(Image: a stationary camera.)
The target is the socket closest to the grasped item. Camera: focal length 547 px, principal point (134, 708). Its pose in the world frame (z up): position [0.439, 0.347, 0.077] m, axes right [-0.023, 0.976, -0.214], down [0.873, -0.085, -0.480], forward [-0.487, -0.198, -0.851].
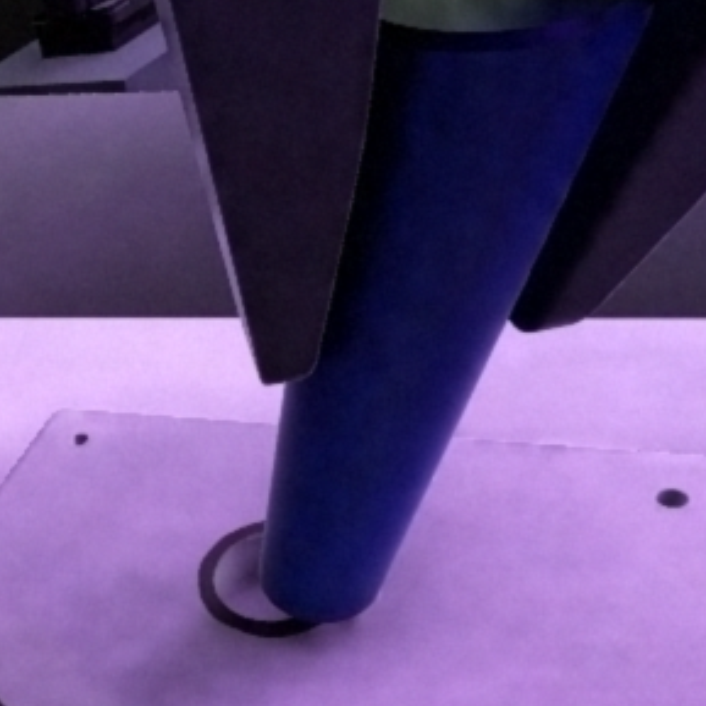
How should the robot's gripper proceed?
Swing the grasped item's rear end 6.7° left and 3.6° to the far side, pivoting on its bottom. Shift the grasped item 0.0061 m left and 0.0034 m to the far side. Then guide it straight in.
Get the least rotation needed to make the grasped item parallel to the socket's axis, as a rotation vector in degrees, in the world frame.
[6, -5, 0]
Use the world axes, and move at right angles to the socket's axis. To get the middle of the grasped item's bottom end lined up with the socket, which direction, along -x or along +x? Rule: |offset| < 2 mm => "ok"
-x
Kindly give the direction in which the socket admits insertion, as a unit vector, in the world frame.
[0.00, 0.00, -1.00]
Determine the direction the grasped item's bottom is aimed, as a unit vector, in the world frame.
[-0.08, -0.11, -0.99]
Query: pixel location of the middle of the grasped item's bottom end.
(318, 575)
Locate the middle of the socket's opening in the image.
(273, 573)
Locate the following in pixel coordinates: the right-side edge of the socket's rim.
(336, 572)
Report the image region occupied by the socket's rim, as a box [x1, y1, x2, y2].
[214, 530, 335, 621]
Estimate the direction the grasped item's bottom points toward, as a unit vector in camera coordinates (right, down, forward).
[0.11, 0.42, 0.90]
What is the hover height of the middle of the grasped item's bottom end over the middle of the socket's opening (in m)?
0.0033 m
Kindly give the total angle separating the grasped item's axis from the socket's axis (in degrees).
7.6°
